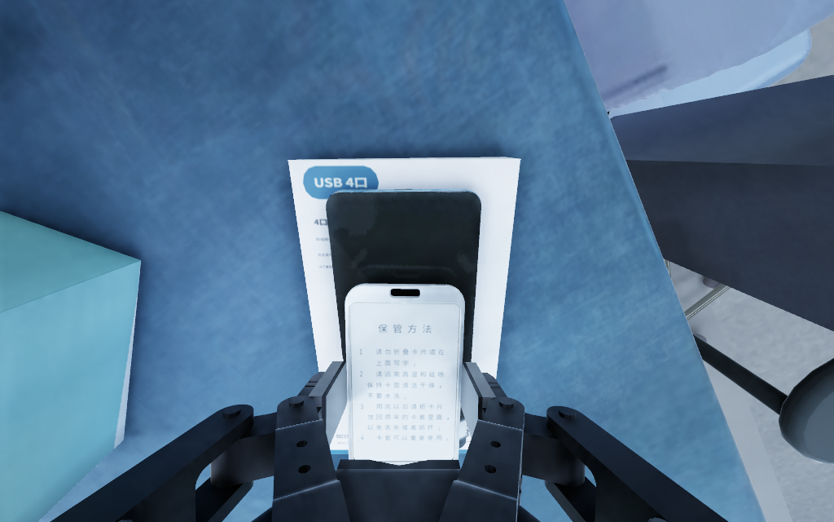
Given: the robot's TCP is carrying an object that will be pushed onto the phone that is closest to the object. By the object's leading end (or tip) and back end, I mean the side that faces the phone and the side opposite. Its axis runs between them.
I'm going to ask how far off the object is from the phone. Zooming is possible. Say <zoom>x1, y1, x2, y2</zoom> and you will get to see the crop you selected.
<zoom>120, 22, 620, 522</zoom>
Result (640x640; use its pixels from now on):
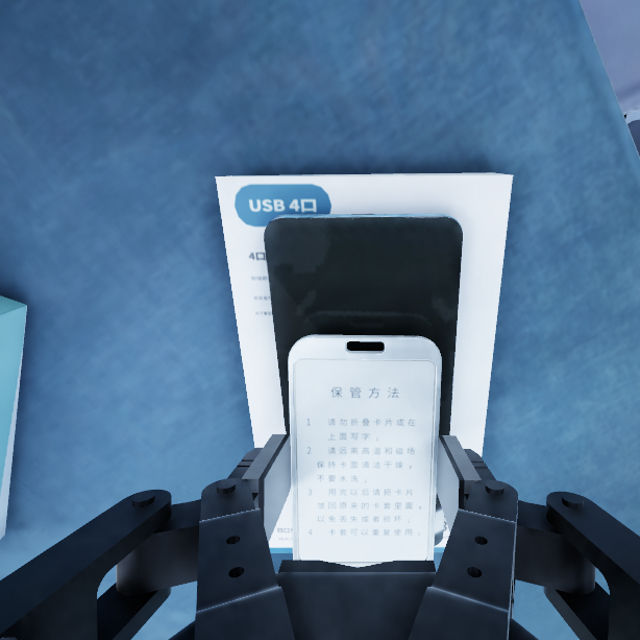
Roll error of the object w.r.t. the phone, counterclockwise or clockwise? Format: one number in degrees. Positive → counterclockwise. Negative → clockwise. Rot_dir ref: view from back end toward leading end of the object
-1
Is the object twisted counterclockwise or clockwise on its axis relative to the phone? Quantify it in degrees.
1° clockwise
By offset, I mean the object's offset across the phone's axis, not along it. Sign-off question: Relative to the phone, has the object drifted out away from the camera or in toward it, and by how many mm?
Out away from the camera, 6 mm
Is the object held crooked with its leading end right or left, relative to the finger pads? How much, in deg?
Unclear from this view: probably between 15° left and 18° right. A closer look or another angle would help.
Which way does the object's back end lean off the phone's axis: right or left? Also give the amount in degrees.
0°
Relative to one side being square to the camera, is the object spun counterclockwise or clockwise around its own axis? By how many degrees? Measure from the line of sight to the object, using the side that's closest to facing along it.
2° counterclockwise
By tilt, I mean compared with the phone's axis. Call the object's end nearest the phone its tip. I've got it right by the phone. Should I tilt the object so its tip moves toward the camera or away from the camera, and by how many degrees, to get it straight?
Tip toward the camera, 11°
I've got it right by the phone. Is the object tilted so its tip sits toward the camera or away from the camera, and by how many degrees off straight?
Tip away from the camera, 11°
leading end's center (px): [364, 454]
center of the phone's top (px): [367, 411]
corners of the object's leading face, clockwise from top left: [288, 334], [441, 335], [432, 562], [294, 562]
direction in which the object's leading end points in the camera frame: [-0.02, -0.16, 0.99]
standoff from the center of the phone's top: 19 mm
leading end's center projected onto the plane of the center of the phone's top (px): [366, 423]
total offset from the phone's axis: 6 mm
